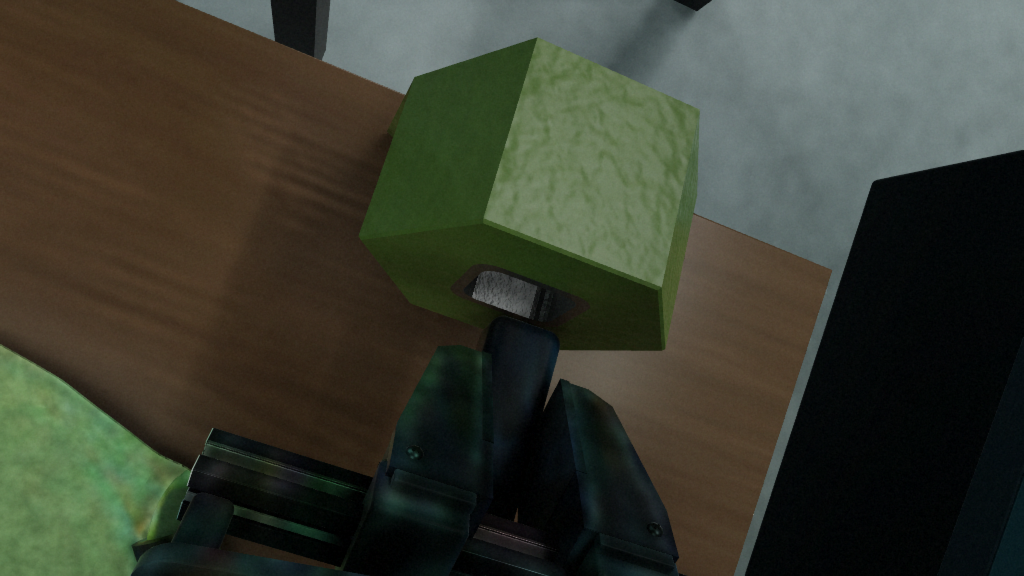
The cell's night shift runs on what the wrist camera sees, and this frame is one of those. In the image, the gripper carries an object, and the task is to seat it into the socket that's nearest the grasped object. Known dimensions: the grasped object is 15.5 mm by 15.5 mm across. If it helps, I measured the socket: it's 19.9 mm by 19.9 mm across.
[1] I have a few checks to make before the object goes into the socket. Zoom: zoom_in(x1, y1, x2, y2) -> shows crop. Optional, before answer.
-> zoom_in(340, 170, 620, 450)
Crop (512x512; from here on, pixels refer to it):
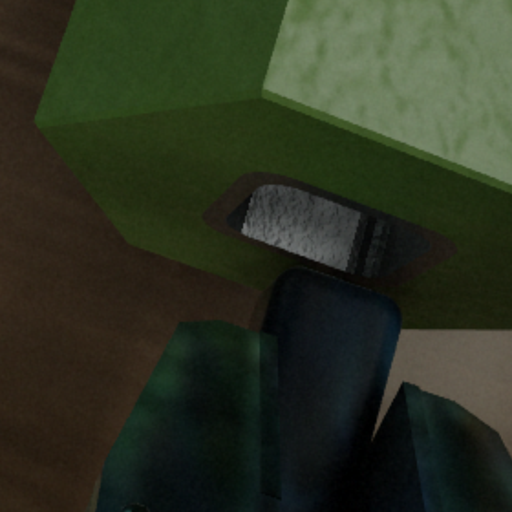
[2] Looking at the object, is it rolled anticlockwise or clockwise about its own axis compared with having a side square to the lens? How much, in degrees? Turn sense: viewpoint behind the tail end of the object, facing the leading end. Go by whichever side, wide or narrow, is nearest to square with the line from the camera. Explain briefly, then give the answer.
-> Across its leading end, its midline runs from [274, 270] to [391, 311]
Square to the camera, that would run from [272, 273] to [393, 308]
So it's rolled about 11° clockwise
Answer: clockwise, 11°
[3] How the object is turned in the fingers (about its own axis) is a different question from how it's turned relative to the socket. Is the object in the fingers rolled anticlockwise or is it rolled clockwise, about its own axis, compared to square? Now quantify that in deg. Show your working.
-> Across its leading end, its midline runs from [274, 270] to [391, 311]
Square in the fingers, that would run from [274, 270] to [390, 311]
So it's rolled about 1° anticlockwise
Answer: anticlockwise, 1°
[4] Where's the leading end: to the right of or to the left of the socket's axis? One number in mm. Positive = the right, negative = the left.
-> 2.6
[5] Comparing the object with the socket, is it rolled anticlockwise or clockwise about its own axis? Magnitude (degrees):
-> anticlockwise, 4°
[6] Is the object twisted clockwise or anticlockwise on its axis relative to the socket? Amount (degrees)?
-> anticlockwise, 4°
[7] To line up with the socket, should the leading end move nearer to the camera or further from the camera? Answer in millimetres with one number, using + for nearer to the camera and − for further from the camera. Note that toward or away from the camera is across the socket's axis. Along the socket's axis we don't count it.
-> 12.7
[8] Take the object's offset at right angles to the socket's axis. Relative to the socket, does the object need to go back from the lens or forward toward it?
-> Forward toward the lens, 12.7 mm.
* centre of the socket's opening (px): [325, 233]
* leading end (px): [333, 291]
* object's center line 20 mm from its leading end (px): [286, 454]
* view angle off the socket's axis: 71°
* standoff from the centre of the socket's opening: 2.2 mm
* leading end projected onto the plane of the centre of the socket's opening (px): [338, 273]
